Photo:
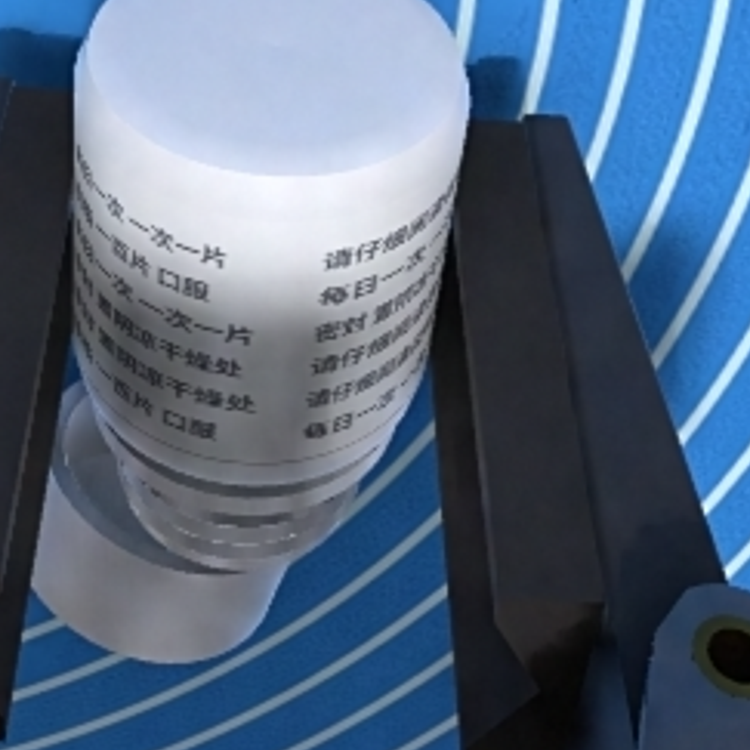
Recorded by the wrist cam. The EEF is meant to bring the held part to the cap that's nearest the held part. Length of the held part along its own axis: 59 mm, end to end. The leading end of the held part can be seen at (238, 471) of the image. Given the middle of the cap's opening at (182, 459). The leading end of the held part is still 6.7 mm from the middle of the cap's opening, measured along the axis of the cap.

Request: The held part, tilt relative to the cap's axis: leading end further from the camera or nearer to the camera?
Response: further
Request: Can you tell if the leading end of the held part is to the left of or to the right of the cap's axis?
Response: right
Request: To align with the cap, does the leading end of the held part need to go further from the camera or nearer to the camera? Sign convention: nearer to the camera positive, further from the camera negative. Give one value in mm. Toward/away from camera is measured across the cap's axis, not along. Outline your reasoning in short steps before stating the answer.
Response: Leading end at (238, 471), cap at (182, 459)
Gap along the axis ≈ 6.7 mm
Pushed straight in, it lands at (218, 516)
Its miss has a component of 35.9 px nearer to the camera
Scale that way ≈ 6.2 px/mm
Offset = 35.9 / 6.2 = 5.8 mm
=> -5.8
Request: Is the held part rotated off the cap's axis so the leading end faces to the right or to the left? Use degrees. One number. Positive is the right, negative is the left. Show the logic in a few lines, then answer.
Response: Leading end at (238, 471)
50 mm back along its center line: (269, 116)
If it were straight, that would be at (402, 93)
The difference has a component of 111.5 px to the left
At about 10.48 px/mm, that's 111.5 / 10.48 = 10.6 mm
Its rear end leans asin(10.6 / 50) = 12° that way, so its leading end points to the right
=> 12
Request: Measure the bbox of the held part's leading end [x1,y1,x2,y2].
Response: [123, 381, 352, 572]
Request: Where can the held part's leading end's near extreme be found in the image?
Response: (205, 567)
